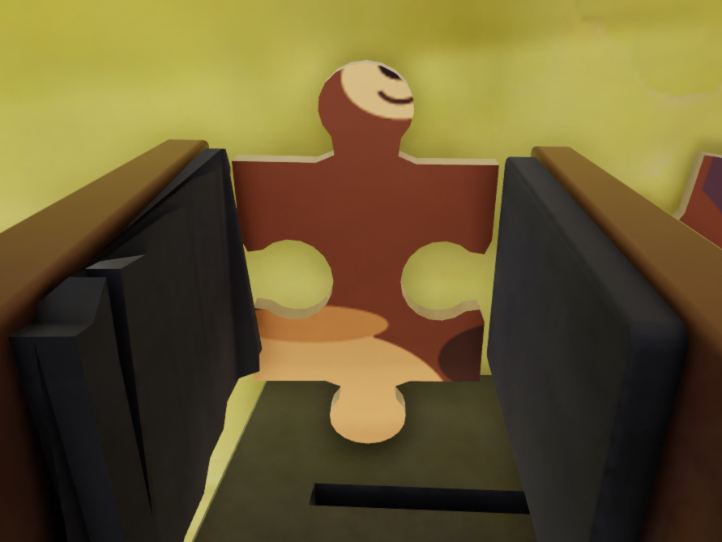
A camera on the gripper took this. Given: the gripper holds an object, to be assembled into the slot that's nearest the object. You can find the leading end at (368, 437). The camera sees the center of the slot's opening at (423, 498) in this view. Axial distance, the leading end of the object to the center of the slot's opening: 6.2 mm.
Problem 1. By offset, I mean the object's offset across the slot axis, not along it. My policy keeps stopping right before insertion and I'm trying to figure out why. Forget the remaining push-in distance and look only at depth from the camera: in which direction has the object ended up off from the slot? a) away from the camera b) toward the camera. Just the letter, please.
a
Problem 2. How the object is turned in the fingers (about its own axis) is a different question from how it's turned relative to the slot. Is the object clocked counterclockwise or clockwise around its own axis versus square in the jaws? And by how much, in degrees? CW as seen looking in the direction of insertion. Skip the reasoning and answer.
Clockwise, 1°
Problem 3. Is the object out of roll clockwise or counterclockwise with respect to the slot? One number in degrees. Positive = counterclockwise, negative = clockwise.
4
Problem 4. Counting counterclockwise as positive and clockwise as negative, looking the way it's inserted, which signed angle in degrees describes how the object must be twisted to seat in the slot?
-4°
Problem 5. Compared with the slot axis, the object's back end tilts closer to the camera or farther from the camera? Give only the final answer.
Closer
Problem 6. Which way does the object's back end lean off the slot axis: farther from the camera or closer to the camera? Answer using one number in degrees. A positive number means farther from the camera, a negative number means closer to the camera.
-2
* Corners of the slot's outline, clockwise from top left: (314, 483), (535, 491), (539, 514), (308, 505)
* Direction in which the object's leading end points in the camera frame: [-0.02, 0.91, 0.42]
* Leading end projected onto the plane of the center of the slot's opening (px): (369, 472)
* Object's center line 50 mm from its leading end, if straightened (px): (359, 59)
